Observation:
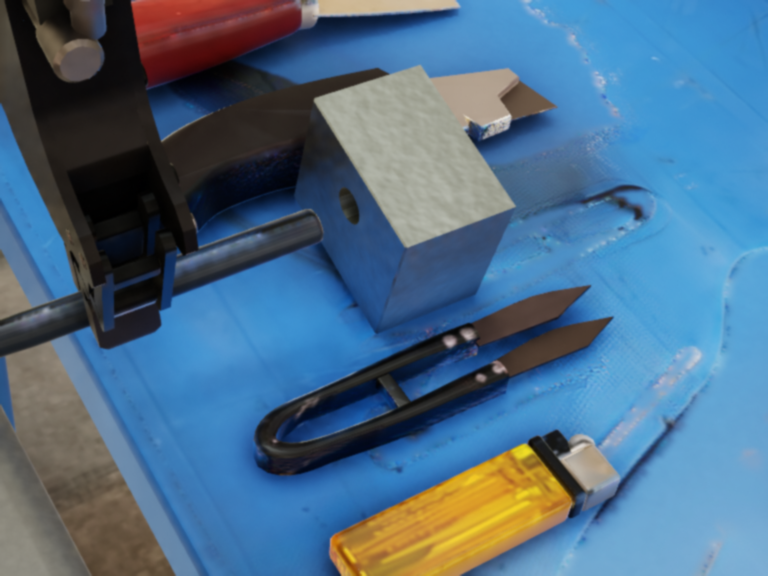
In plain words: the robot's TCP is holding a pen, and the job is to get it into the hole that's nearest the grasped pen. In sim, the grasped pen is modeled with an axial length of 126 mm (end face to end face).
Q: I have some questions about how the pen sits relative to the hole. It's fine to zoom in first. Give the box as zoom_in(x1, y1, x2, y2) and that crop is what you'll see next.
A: zoom_in(150, 60, 430, 340)
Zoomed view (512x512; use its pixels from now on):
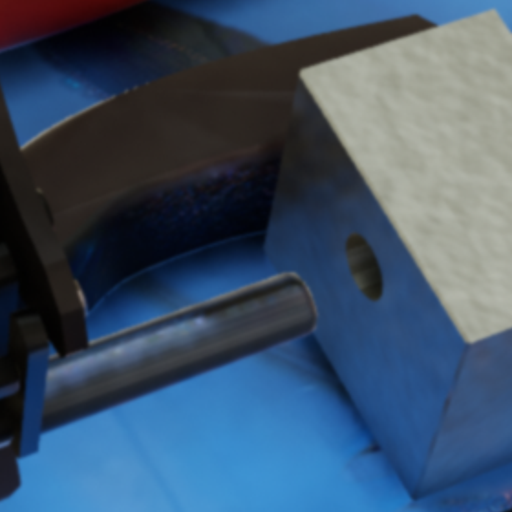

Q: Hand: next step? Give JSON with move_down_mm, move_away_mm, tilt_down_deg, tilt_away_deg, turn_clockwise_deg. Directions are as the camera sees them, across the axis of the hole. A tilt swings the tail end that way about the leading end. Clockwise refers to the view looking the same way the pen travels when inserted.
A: {"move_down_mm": -2.0, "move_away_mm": 7.5, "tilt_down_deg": 0, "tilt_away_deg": -7, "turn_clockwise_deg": 0}
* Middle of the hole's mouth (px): (364, 267)
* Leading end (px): (308, 300)
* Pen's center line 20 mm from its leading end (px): (191, 342)
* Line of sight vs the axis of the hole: 68°
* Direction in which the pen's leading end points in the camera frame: [0.90, -0.34, 0.26]
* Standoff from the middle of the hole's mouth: 14.1 mm
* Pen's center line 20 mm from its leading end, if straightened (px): (195, 341)
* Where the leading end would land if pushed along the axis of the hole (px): (385, 273)
